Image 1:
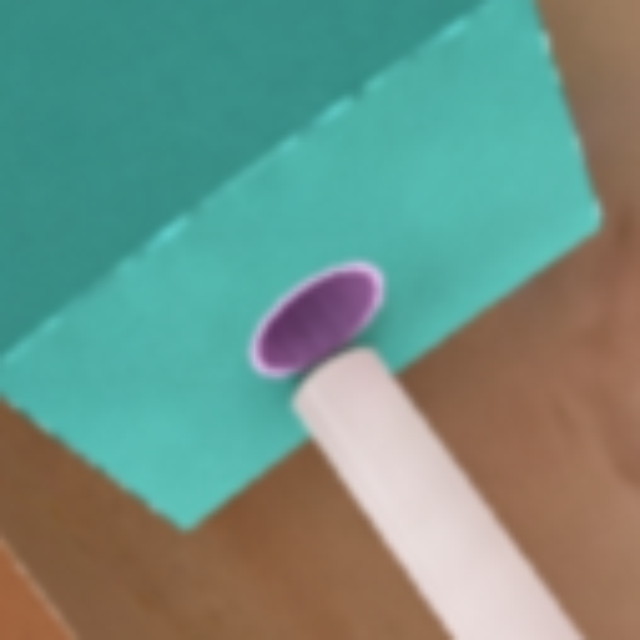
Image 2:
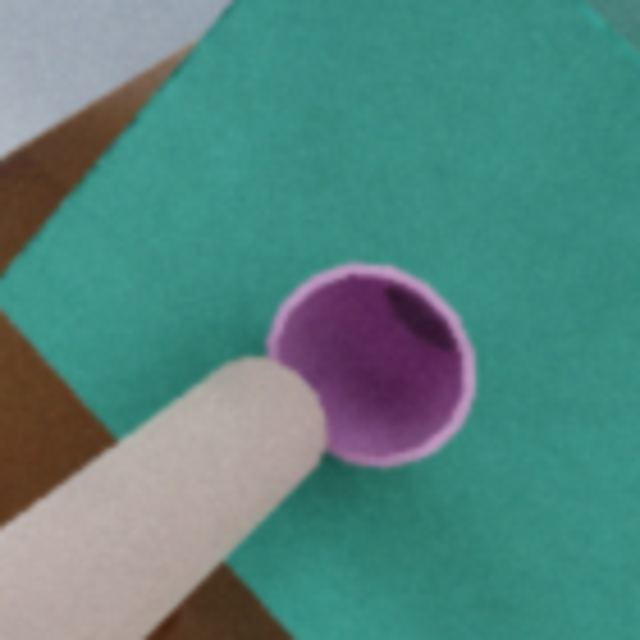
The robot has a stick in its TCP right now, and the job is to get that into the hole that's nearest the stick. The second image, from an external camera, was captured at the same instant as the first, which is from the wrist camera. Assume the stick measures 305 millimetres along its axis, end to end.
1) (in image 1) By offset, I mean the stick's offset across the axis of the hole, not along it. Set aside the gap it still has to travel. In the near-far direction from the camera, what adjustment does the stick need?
Move it nearer the camera.
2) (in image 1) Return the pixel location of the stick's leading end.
[334, 380]
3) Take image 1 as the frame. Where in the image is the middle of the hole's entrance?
[317, 320]
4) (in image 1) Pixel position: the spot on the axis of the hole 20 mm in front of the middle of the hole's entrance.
[420, 460]
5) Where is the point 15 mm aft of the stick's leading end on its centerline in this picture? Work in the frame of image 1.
[408, 482]
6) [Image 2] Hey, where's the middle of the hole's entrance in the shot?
[367, 366]
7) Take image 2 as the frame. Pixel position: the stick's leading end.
[263, 421]
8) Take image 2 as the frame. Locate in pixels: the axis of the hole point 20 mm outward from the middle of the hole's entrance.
[269, 461]
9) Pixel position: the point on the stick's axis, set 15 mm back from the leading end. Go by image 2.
[183, 491]
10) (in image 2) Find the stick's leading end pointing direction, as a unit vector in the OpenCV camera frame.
[0.47, -0.20, 0.86]
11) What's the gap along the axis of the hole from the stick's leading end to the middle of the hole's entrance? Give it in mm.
3 mm
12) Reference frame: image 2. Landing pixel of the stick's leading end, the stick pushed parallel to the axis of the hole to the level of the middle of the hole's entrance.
[276, 409]
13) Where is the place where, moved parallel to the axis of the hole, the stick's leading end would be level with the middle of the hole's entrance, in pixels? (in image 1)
[321, 362]
